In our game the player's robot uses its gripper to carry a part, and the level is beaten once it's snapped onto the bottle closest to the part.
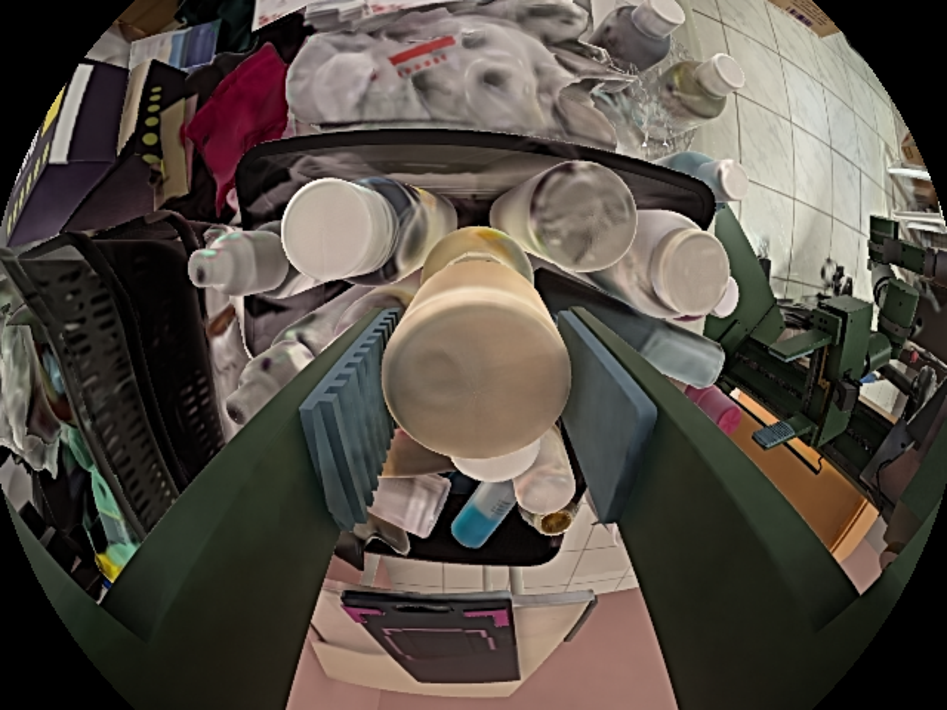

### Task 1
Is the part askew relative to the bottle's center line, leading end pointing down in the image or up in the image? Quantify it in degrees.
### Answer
Up, 5°

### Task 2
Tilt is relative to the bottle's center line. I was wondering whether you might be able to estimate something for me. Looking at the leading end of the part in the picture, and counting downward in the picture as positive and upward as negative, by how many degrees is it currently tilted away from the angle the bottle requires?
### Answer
-5°

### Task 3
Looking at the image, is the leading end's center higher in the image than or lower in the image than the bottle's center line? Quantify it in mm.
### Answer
Lower, 2.1 mm

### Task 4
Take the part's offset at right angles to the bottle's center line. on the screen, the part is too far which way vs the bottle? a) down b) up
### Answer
a

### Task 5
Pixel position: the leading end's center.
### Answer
[477, 330]

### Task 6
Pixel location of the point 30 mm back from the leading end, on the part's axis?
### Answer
[478, 385]

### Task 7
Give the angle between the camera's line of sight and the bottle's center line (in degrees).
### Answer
12°

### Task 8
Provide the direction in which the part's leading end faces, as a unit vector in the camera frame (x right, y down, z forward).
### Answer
[0.00, -0.43, 0.90]

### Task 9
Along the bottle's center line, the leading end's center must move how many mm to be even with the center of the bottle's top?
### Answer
Can't tell exactly when looking along the axis: about 23 to 36 mm. A look from the side would settle it.

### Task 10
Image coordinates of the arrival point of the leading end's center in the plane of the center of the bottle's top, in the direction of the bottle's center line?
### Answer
[477, 308]

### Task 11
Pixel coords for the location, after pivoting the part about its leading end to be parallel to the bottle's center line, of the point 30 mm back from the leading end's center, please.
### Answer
[478, 373]
